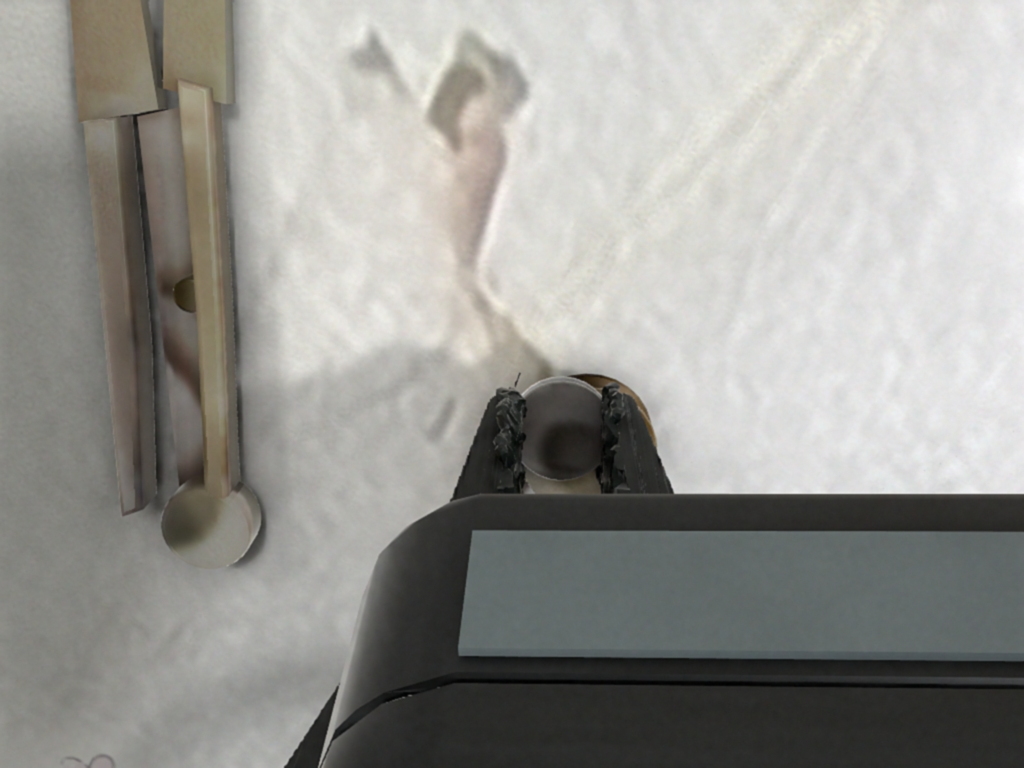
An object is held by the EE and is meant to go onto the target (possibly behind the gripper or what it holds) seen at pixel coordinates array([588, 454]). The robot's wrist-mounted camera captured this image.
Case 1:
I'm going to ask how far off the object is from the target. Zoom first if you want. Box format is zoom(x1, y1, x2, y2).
zoom(410, 250, 740, 580)
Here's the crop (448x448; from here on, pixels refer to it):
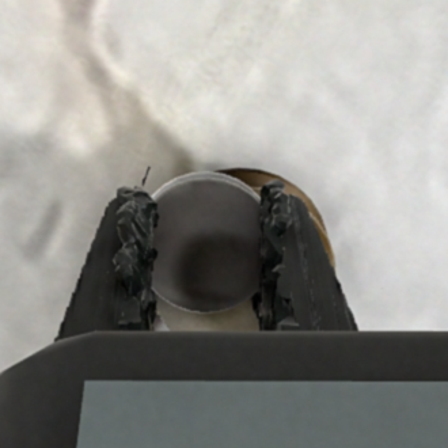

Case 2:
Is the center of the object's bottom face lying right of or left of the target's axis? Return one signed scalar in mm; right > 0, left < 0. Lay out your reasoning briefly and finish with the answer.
Leading end at [205, 237], target at [242, 277]
Gap along the axis ≈ 1.3 mm
Pushed straight on, it lands at [204, 233]
Its miss has a component of 32.9 px left
Scale that way ≈ 7.99 px/mm
Offset = 32.9 / 7.99 = 4.1 mm
Answer: -4.1

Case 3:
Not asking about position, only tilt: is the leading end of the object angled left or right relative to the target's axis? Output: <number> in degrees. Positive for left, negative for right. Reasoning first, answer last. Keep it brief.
Leading end at [205, 237]
10 mm back along its center line: [206, 261]
If it were straight, that would be at [207, 268]
The difference has a component of 0.4 px left
At about 8.63 px/mm, that's 0.4 / 8.63 = 0.0 mm
Its back end leans asin(0.0 / 10) = 0° that way
Answer: 0

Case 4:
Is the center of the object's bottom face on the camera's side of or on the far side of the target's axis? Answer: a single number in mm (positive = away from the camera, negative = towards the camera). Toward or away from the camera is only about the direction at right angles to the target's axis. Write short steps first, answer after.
Leading end at [205, 237], target at [242, 277]
Gap along the axis ≈ 1.3 mm
Pushed straight on, it lands at [204, 233]
Its miss has a component of 46.6 px towards the camera
Scale that way ≈ 7.4 px/mm
Offset = 46.6 / 7.4 = 6.3 mm
Answer: -6.3

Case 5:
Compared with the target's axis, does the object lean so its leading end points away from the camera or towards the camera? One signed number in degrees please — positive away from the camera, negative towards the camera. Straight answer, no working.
5

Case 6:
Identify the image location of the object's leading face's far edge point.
[212, 302]

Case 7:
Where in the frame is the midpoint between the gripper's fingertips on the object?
[205, 216]

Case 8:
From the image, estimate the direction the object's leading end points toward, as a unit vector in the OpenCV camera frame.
[0.04, -0.24, 0.97]
